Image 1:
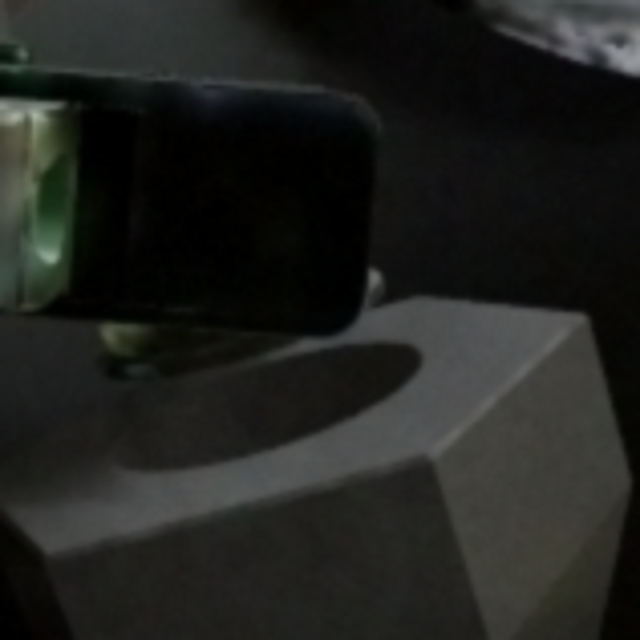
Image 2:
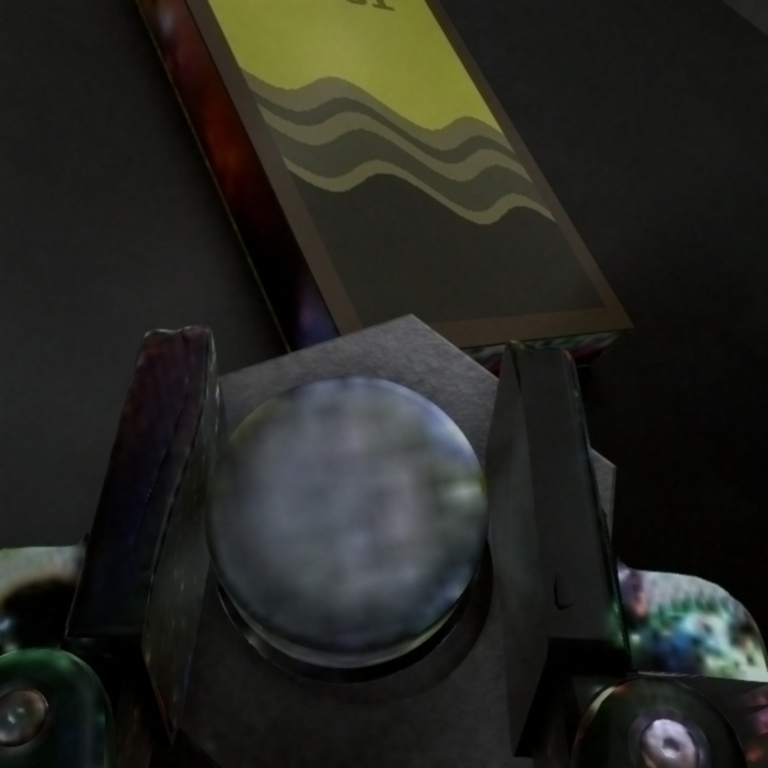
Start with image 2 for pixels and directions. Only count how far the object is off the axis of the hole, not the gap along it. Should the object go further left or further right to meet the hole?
right

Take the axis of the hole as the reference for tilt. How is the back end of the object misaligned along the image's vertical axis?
Tilted up

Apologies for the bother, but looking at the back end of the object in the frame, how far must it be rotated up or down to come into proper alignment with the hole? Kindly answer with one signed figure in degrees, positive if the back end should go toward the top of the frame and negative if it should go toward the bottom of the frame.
-2°

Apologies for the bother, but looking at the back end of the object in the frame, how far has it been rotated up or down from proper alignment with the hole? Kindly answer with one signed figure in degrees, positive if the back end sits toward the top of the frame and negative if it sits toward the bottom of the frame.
+2°
